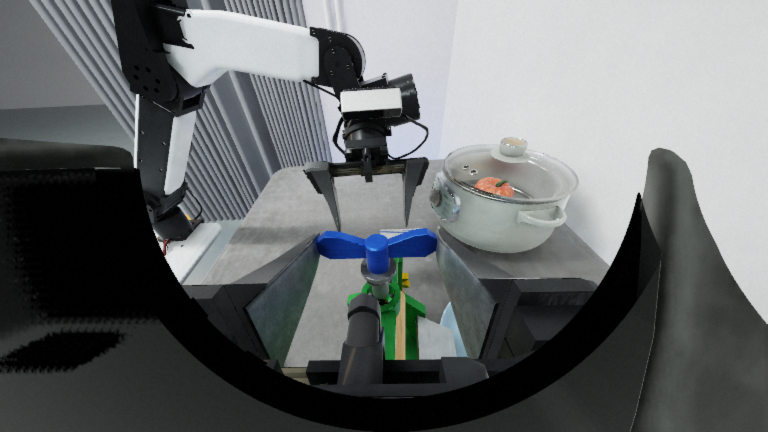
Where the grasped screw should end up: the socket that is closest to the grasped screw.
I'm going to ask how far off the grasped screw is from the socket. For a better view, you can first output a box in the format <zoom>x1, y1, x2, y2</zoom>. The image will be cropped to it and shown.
<zoom>330, 240, 430, 340</zoom>
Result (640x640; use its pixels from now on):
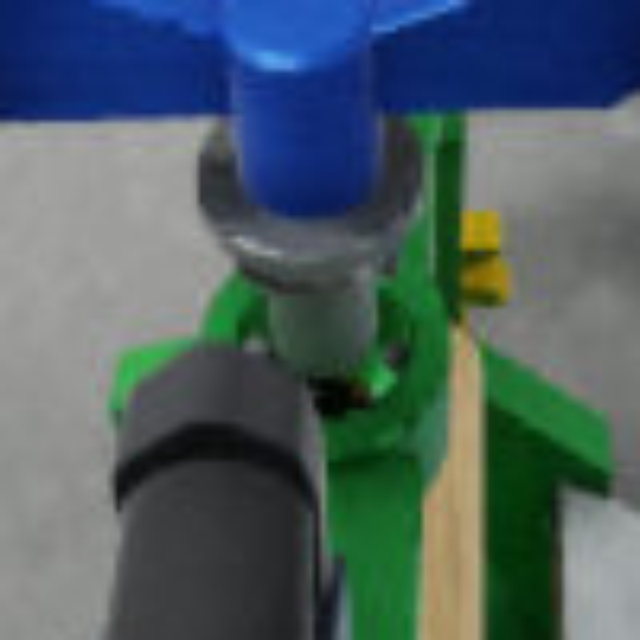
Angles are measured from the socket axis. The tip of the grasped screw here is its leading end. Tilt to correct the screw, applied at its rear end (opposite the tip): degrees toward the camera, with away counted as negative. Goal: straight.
2°
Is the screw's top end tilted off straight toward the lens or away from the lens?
Away from the lens, 2 degrees.
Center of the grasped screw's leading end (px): x=324, y=338
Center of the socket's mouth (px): x=325, y=336
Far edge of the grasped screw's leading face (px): x=321, y=294
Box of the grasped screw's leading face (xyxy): [273, 294, 376, 384]
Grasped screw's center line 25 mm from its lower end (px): x=313, y=197
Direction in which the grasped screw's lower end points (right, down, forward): [0.04, 0.80, 0.60]
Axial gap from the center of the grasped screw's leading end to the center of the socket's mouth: 2.7 mm
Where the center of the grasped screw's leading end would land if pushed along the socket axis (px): x=325, y=351
